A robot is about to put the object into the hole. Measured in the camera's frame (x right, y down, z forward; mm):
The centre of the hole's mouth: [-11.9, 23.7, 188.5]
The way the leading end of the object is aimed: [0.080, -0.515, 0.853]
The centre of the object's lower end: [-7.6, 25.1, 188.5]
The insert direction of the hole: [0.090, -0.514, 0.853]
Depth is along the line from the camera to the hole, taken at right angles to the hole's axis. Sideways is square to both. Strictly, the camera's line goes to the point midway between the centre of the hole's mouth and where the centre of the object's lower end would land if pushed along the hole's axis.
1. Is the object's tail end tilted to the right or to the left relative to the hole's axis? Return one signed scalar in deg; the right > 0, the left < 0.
+0.6
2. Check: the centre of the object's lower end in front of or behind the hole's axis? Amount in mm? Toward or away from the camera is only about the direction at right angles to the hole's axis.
0 mm
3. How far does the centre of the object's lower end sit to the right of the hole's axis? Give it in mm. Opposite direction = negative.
+4
